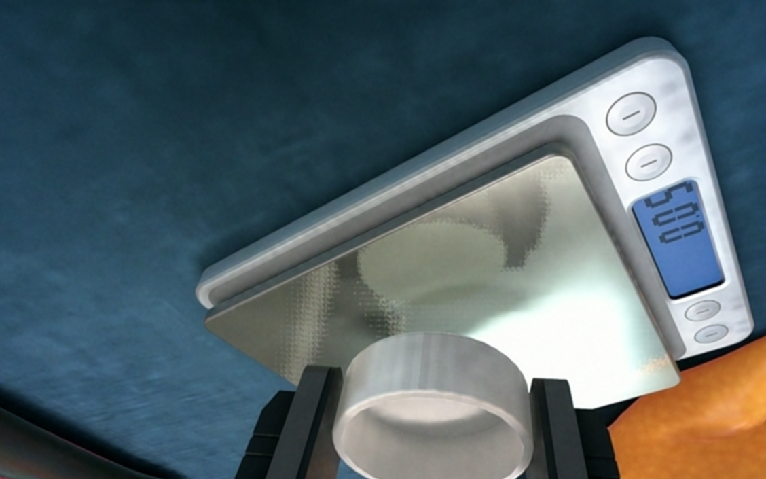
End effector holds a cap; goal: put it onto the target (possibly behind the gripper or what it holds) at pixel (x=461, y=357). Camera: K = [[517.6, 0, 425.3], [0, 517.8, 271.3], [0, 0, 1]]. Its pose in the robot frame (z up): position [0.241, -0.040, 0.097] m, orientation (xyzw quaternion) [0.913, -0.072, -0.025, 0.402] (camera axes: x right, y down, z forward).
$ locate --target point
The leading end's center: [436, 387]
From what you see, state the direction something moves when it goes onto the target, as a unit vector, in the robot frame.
[0.00, 0.00, -1.00]
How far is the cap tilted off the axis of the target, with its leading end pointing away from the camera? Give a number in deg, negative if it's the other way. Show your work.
Leading end at [436, 387]
10 mm back along its center line: [433, 426]
If it were straight, that would be at [437, 428]
The difference has a component of 2.1 px toward the camera
At about 2.15 px/mm, that's 2.1 / 2.15 = 1.0 mm
Its back end leans asin(1.0 / 10) = 6° that way, so its leading end points away from the camera
So: 6
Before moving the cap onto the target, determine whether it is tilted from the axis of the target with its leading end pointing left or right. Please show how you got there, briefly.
Leading end at [436, 387]
10 mm back along its center line: [433, 426]
If it were straight, that would be at [437, 428]
The difference has a component of 3.8 px left
At about 4.72 px/mm, that's 3.8 / 4.72 = 0.8 mm
Its back end leans asin(0.8 / 10) = 5° that way, so its leading end points right
So: right
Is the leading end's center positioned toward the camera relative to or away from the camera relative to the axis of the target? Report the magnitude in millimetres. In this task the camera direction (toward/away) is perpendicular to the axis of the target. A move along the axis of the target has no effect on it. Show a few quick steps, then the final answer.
Leading end at [436, 387], target at [461, 357]
Gap along the axis ≈ 19.0 mm
Pushed straight on, it lands at [434, 319]
Its miss has a component of 38.5 px toward the camera
Scale that way ≈ 2.21 px/mm
Offset = 38.5 / 2.21 = 17.4 mm
So: 17.4 mm toward
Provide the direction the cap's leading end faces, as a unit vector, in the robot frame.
[0.07, -0.11, -0.99]
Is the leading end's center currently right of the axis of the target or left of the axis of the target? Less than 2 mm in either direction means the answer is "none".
left
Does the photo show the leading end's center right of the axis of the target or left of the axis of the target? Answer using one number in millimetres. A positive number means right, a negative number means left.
-6.7
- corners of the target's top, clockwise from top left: [193, 324], [568, 144], [686, 384], [410, 459]
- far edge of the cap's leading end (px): [439, 435]
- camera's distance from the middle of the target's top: 14.4 cm
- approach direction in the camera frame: [-0.01, -0.74, 0.68]
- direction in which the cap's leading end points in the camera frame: [0.07, -0.67, 0.74]
